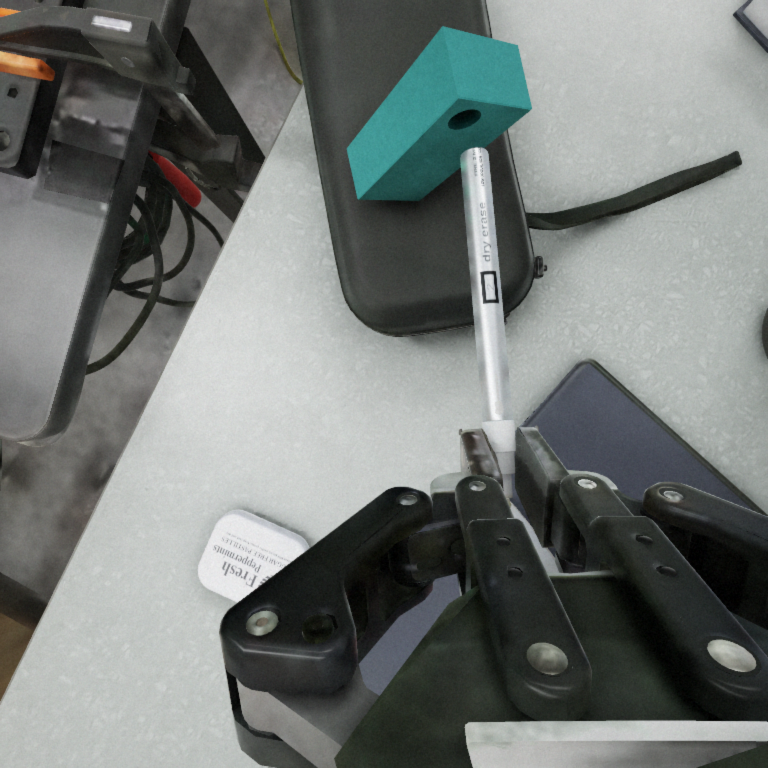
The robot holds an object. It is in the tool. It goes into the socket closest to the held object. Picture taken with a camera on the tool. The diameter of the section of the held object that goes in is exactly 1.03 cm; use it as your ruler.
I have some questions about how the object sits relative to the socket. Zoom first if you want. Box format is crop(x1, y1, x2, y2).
crop(380, 80, 540, 240)
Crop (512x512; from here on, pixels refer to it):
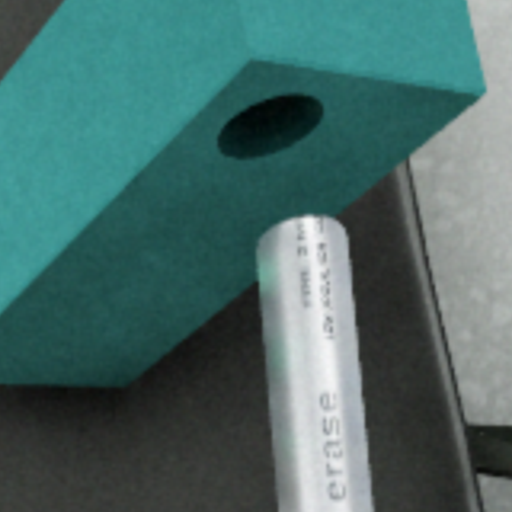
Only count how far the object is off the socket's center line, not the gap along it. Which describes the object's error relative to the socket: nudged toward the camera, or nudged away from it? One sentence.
It's nudged away from the camera.
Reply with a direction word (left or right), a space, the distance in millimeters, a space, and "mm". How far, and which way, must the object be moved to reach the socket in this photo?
left 0.7 mm
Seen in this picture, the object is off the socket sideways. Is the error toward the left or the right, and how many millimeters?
Toward the right, 0.7 mm
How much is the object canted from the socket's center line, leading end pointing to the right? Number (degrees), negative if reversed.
7
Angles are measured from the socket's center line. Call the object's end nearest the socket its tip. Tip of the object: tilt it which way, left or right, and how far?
7° to the left
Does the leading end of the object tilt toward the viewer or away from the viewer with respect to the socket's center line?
Away
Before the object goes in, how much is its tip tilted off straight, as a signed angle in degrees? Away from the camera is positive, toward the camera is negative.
+8°
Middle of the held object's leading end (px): x=300, y=237
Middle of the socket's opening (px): x=269, y=127
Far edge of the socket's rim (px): x=275, y=152
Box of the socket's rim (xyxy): [216, 94, 323, 158]
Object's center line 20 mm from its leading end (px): x=315, y=401
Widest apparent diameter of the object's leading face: 92 px
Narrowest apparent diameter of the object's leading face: 50 px
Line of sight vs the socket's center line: 63°
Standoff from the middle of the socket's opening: 12.1 mm
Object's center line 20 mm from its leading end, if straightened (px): x=338, y=406
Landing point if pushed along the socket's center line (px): x=278, y=136
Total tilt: 11°
